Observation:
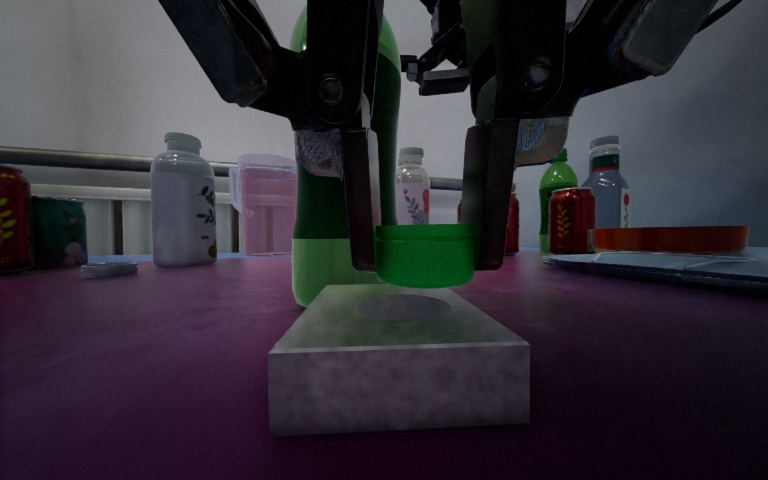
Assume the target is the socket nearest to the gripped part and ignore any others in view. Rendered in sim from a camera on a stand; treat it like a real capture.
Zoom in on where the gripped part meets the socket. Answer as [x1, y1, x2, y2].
[320, 160, 570, 410]
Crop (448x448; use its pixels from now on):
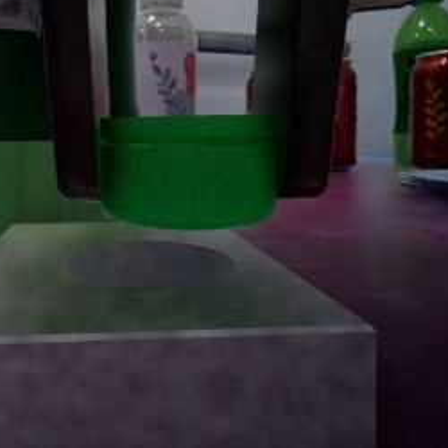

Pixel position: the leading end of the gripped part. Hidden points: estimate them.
(185,213)

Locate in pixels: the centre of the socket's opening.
(149,260)

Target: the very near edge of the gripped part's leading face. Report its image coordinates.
(189,234)

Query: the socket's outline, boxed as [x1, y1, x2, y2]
[66, 240, 236, 289]

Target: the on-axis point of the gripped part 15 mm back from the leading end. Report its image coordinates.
(184,125)

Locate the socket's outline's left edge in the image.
(67,258)

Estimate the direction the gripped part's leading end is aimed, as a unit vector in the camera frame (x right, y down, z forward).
[0.02, 1.00, 0.04]

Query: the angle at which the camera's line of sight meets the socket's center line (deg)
74 degrees

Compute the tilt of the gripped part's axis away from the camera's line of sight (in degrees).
79 degrees

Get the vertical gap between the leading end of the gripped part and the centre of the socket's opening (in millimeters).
9.1 mm

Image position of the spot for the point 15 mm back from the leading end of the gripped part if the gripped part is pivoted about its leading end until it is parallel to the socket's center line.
(184,125)

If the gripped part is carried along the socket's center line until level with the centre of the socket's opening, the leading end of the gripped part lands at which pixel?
(185,267)

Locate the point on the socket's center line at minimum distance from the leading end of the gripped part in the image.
(149,209)

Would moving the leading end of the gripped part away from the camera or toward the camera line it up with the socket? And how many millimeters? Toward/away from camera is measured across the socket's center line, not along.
away, 3.6 mm

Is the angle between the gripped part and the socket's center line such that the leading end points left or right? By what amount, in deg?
0 degrees

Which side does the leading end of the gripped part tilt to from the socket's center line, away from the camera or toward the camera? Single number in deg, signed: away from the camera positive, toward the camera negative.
1

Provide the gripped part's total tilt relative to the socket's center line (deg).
1 degree
